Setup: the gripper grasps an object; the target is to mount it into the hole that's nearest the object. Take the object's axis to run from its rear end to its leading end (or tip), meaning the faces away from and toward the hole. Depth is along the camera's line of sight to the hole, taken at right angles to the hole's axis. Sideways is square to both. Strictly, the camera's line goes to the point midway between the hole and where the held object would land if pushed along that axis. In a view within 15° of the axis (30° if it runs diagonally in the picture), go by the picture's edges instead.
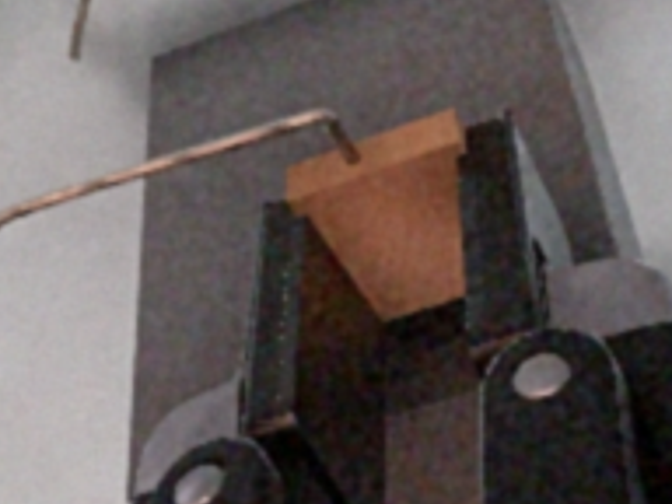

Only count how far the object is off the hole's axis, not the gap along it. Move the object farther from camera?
No

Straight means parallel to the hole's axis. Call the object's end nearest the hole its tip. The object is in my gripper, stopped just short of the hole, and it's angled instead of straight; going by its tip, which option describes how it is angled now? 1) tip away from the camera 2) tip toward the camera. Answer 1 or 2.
2

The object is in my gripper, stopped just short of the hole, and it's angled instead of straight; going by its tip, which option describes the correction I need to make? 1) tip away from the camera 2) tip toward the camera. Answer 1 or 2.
1
